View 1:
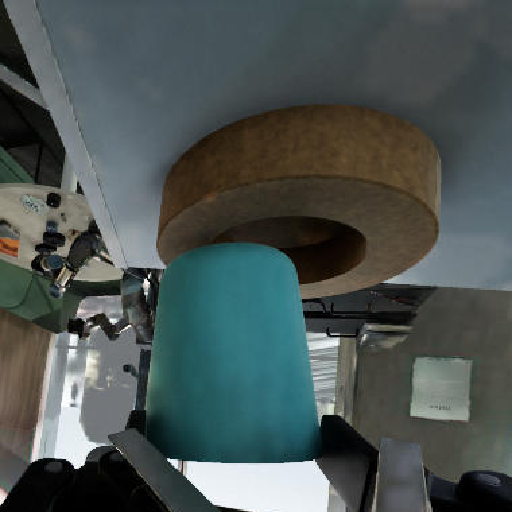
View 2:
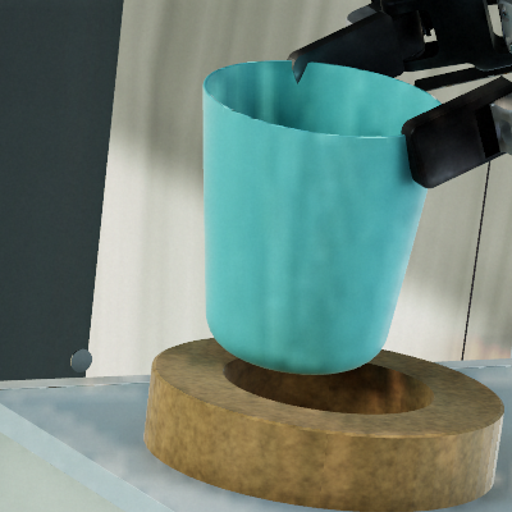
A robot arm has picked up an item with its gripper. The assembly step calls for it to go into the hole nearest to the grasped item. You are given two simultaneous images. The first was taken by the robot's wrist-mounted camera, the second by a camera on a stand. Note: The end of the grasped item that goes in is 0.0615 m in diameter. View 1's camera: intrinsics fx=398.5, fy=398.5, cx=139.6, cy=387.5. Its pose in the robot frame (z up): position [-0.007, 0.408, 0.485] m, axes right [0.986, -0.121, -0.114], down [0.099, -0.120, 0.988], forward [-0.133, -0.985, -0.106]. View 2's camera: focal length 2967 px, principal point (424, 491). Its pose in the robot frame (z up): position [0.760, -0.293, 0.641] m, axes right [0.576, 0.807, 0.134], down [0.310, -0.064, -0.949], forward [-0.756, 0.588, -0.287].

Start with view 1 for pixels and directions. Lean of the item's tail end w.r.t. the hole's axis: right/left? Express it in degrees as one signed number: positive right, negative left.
5
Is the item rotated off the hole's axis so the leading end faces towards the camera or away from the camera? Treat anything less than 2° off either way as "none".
towards
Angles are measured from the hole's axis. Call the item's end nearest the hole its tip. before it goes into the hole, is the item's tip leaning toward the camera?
yes
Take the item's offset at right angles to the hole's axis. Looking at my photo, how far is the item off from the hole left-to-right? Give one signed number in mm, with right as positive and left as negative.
-23.7 mm
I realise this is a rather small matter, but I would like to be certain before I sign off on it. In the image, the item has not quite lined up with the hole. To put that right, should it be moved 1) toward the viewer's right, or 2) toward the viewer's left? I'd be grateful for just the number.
1
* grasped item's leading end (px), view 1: (226, 261)
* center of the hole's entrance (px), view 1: (281, 257)
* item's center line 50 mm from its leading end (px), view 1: (226, 373)
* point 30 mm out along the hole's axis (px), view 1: (276, 323)
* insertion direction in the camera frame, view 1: [0.11, -0.99, 0.11]
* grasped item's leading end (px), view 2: (293, 349)
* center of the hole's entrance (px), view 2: (329, 382)
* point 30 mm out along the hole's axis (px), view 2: (341, 290)
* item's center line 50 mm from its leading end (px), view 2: (312, 202)
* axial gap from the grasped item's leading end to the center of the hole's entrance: 4.0 mm
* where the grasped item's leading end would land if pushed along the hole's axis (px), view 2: (292, 361)
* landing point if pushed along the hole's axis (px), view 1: (226, 252)
